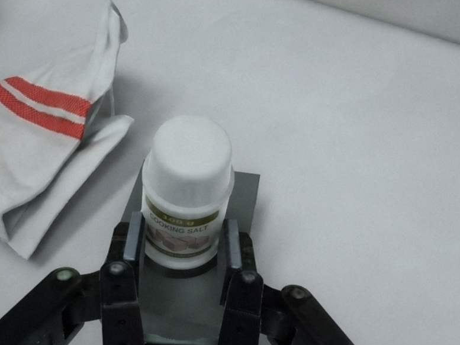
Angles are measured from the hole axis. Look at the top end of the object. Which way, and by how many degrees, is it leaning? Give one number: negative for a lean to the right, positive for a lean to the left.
-6°
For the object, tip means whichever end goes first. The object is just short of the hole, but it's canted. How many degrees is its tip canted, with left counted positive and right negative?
+6°
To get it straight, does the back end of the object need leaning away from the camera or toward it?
Away from the camera
